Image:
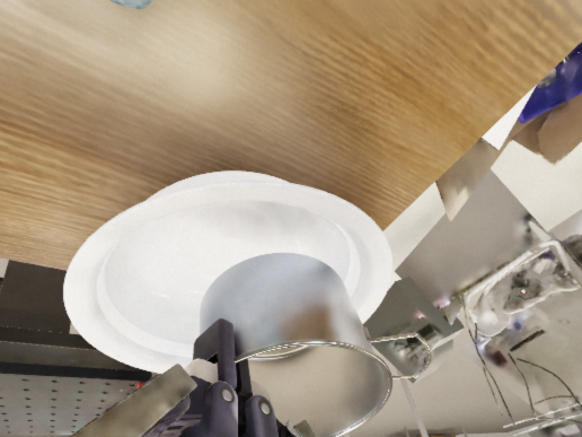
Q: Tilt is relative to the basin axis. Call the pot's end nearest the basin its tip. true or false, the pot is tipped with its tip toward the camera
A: false

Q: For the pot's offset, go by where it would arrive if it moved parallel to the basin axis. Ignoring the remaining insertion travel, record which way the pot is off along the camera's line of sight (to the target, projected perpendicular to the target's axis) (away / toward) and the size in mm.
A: Toward, 19.6 mm

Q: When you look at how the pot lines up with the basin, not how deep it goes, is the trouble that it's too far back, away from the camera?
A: No

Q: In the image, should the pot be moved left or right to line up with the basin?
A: Left
